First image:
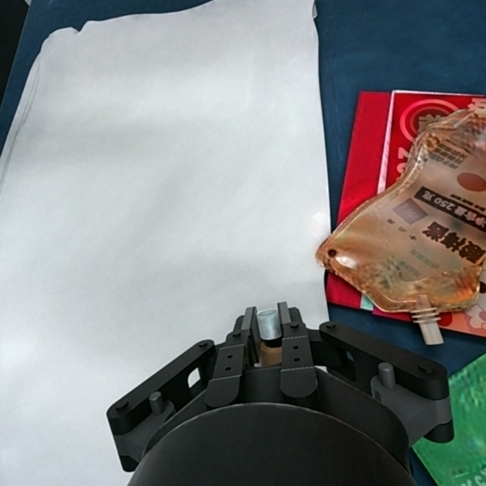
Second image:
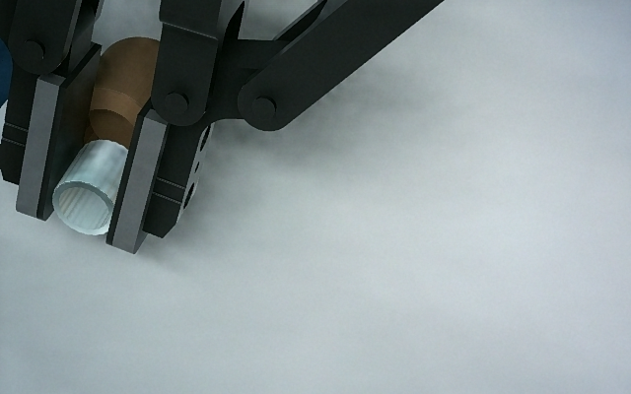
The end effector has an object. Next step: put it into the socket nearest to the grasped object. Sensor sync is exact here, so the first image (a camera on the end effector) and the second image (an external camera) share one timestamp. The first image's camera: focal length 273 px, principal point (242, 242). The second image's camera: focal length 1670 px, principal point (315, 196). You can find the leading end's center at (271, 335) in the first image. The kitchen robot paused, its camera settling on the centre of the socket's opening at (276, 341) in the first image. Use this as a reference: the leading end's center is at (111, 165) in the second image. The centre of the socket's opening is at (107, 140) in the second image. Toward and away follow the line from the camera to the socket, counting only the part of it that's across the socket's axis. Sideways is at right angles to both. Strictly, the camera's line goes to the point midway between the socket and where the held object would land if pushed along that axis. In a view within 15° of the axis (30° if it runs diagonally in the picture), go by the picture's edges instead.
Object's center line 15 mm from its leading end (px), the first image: (267, 314)
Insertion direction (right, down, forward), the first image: [0.19, 0.97, 0.12]
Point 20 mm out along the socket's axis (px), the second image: (75, 183)
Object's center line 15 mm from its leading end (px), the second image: (86, 204)
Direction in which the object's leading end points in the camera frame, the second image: [0.28, -0.60, 0.75]
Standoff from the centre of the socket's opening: 2 mm
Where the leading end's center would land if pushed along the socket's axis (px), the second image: (114, 161)
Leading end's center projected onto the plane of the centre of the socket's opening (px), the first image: (272, 338)

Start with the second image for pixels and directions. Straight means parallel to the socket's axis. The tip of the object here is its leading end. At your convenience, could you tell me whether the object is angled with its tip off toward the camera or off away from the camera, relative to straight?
Toward

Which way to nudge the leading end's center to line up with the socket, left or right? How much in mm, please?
Left, 4 mm

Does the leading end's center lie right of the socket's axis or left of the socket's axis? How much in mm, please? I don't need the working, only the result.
Right, 4 mm

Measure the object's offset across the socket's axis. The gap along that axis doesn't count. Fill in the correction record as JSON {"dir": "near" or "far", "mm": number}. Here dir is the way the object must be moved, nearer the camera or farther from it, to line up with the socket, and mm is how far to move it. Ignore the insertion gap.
{"dir": "near", "mm": 4}

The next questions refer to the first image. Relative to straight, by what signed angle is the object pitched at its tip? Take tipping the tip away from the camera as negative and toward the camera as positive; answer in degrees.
+8°

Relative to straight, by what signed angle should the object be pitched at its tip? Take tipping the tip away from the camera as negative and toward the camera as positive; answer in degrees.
-8°
